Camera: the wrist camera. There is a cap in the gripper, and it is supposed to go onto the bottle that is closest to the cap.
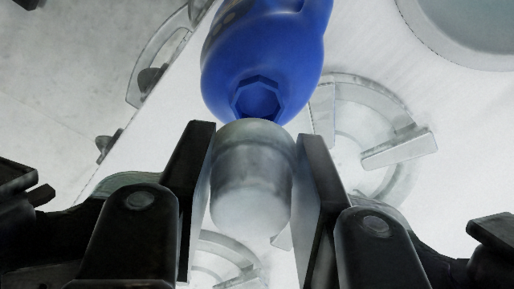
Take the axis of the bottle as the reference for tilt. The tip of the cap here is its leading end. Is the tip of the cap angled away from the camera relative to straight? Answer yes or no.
no
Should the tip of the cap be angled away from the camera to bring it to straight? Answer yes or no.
yes
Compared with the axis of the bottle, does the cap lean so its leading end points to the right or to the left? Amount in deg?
Left, 1°
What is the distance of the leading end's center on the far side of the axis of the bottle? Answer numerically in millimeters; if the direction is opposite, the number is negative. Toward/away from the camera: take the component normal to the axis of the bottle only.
-4
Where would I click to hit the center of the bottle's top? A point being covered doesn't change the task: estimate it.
[257, 107]
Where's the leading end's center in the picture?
[252, 153]
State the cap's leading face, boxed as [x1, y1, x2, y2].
[208, 116, 297, 186]
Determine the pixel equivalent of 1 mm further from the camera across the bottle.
2.5
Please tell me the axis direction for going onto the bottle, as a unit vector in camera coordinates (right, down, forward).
[0.02, -0.52, 0.85]
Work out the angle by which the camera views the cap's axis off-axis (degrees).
38°
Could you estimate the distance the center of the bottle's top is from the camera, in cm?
14.6 cm
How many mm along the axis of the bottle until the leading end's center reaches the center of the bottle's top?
37 mm
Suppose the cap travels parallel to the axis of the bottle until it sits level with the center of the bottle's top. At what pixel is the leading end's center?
[256, 97]
